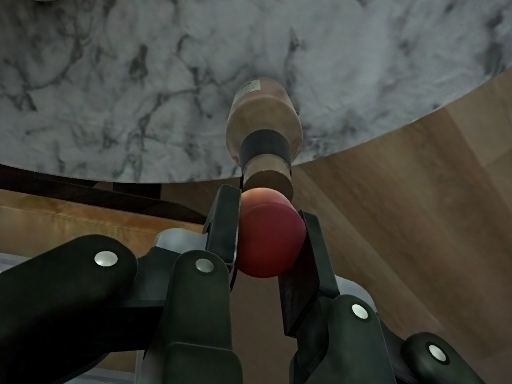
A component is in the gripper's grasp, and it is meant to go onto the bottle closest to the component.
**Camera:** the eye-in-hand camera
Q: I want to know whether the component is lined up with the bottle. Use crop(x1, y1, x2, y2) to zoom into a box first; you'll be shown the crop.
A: crop(190, 150, 350, 310)
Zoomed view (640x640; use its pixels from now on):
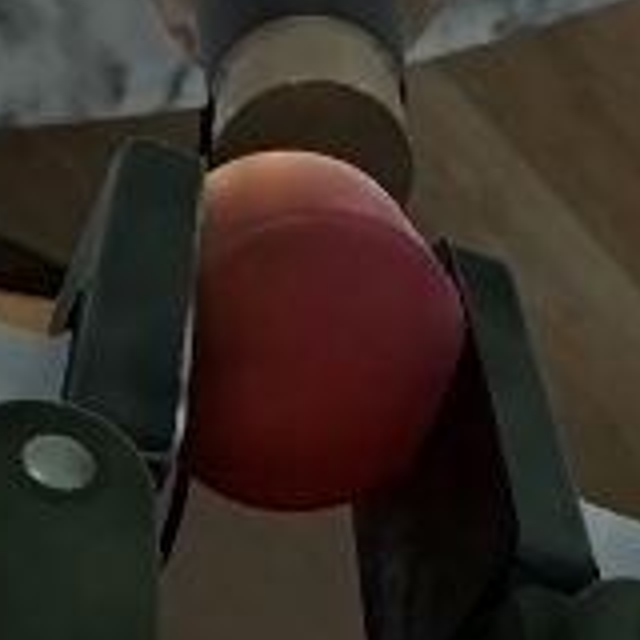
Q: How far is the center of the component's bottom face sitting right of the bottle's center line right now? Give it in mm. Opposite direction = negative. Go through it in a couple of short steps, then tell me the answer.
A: Leading end at (279, 285), bottle at (312, 173)
Gap along the axis ≈ 22.4 mm
Pushed straight on, it lands at (276, 173)
Its miss has a component of 36.1 px left
Scale that way ≈ 9.64 px/mm
Offset = 36.1 / 9.64 = 3.7 mm
So: -3.7
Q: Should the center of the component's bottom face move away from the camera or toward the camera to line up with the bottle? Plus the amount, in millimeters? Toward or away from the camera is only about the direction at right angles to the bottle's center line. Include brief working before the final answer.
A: Leading end at (279, 285), bottle at (312, 173)
Gap along the axis ≈ 22.4 mm
Pushed straight on, it lands at (276, 173)
Its miss has a component of 1.9 px toward the camera
Scale that way ≈ 8.63 px/mm
Offset = 1.9 / 8.63 = 0.2 mm
So: away, 0.2 mm
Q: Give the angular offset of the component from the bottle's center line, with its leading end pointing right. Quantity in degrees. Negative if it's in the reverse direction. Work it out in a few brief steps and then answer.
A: Leading end at (279, 285)
10 mm back along its center line: (295, 327)
If it were straight, that would be at (280, 348)
The difference has a component of 15.7 px right
At about 12.2 px/mm, that's 15.7 / 12.2 = 1.3 mm
Its rear end leans asin(1.3 / 10) = 7° that way, so its leading end points left
So: -7
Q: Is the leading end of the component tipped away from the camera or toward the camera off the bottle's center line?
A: away
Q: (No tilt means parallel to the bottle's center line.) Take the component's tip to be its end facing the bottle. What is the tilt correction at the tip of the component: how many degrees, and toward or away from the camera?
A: 10° toward the camera
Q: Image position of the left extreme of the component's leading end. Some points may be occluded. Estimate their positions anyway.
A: (137, 298)
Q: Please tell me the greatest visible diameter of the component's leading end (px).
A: 283 px
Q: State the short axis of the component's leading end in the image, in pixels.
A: 259 px
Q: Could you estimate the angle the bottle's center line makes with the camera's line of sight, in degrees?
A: 26°
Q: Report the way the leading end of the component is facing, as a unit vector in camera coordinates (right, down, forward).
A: [-0.12, -0.26, 0.96]
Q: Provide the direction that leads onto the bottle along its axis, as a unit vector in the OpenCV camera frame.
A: [0.00, -0.44, 0.90]
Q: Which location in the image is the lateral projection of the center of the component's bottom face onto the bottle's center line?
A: (321, 285)
